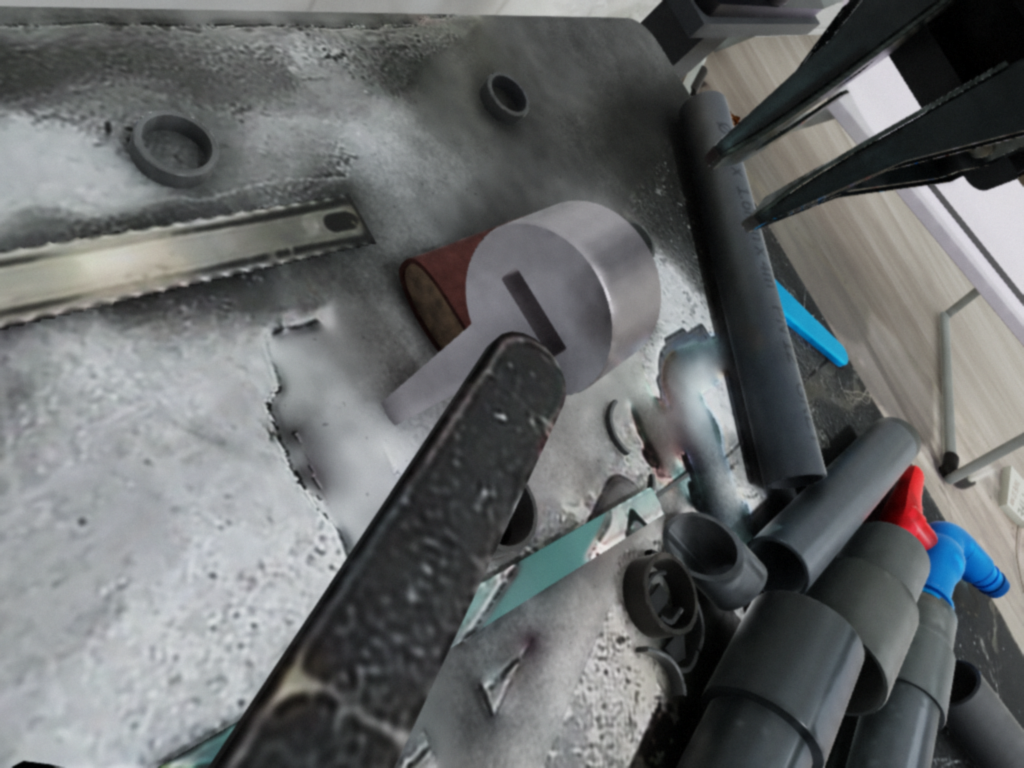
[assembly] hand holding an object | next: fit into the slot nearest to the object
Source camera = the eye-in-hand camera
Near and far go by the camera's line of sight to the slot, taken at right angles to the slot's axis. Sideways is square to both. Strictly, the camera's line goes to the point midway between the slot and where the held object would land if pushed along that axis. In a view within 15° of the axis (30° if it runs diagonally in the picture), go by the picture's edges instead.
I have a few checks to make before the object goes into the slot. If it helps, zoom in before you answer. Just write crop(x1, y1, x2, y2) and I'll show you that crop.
crop(220, 110, 740, 630)
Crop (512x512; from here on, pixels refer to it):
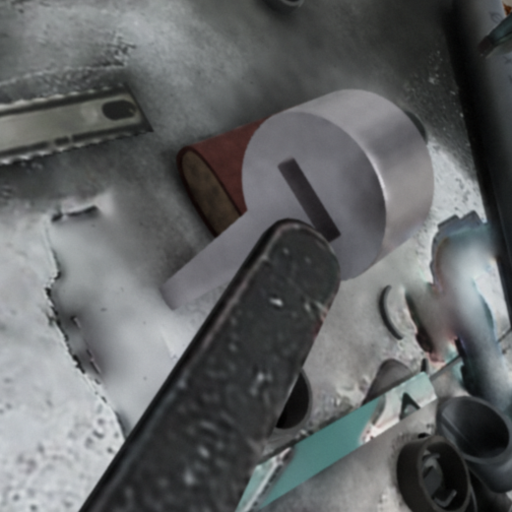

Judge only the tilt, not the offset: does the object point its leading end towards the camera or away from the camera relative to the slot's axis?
away

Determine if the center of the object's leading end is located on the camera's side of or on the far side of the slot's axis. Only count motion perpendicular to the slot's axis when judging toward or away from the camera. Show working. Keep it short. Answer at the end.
Leading end at [315, 236], slot at [308, 200]
Gap along the axis ≈ 8.0 mm
Pushed straight in, it lands at [335, 223]
Its miss has a component of 11.7 px towards the camera
Scale that way ≈ 3.28 px/mm
Offset = 11.7 / 3.28 = 3.6 mm
Final answer: camera's side

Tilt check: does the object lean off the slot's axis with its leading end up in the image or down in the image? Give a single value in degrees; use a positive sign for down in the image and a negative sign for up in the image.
-18

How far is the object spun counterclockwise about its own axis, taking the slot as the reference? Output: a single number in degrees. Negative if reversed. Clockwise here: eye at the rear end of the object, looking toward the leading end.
3

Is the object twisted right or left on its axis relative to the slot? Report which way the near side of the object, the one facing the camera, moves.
left
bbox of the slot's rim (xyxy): [276, 154, 342, 245]
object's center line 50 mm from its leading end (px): [221, 403]
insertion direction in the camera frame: [0.61, -0.39, 0.69]
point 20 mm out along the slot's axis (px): [252, 231]
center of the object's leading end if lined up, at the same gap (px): [287, 212]
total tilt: 19°
